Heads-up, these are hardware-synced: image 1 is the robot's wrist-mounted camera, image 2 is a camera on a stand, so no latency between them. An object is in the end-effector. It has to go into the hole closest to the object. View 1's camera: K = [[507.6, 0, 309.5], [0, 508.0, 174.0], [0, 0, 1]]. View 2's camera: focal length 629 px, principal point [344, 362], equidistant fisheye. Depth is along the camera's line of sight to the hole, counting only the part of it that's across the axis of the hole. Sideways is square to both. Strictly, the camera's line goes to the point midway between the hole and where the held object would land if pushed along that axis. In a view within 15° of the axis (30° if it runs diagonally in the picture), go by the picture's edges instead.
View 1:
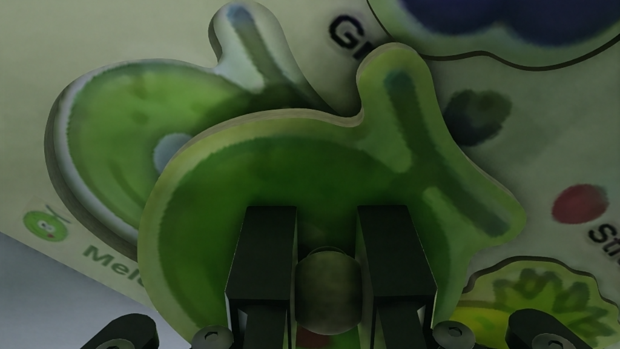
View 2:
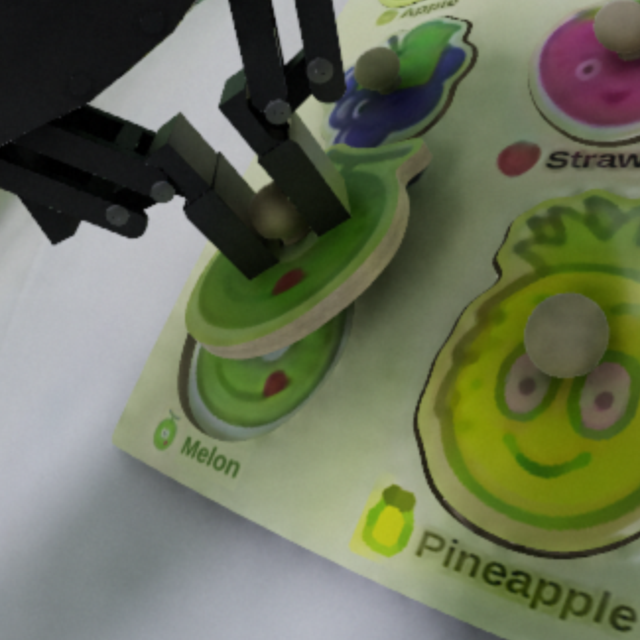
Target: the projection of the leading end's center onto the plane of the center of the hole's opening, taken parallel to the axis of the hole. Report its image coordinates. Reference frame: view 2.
[341, 266]
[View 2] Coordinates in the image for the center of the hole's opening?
[267, 309]
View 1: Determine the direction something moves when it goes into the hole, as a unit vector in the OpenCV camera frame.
[0.07, -0.63, 0.77]
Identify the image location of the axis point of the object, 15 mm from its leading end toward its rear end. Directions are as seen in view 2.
[266, 184]
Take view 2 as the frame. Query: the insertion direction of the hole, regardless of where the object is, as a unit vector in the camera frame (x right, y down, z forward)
[0.58, 0.42, 0.70]
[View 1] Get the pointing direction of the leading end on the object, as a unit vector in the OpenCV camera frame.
[0.00, -0.45, 0.89]
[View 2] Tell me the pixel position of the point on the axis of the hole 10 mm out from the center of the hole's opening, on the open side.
[238, 288]
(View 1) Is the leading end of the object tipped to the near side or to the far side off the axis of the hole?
far side
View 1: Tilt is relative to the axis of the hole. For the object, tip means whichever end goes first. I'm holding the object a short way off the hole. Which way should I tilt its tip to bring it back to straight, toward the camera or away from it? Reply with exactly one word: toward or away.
toward
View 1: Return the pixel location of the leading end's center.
[327, 232]
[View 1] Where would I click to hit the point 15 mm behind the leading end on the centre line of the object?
[331, 293]
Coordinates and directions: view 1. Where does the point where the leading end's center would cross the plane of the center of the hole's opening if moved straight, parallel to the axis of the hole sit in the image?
[330, 187]
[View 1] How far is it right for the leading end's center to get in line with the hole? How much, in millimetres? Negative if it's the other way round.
-21.4
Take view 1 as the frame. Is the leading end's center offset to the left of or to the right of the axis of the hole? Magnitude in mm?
right, 21.4 mm
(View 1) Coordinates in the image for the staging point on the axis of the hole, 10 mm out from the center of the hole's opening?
[198, 211]
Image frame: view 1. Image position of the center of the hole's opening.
[211, 172]
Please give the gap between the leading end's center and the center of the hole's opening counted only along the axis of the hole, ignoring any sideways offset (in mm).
11.3 mm
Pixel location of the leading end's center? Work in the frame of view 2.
[310, 237]
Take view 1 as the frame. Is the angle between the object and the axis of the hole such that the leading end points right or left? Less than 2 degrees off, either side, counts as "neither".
neither
